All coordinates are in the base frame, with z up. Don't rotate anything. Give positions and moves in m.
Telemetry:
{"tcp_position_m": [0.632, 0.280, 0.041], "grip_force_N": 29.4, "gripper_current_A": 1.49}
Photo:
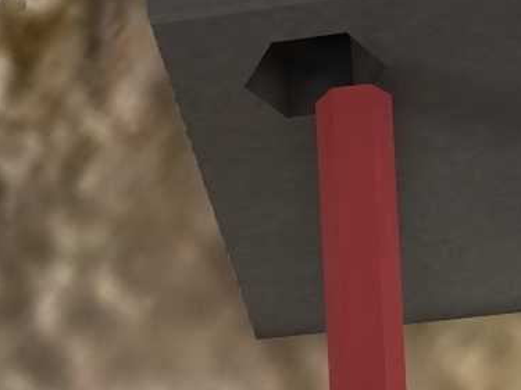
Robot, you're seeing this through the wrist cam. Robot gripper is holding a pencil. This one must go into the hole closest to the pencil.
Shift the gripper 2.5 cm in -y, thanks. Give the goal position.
[0.632, 0.255, 0.041]
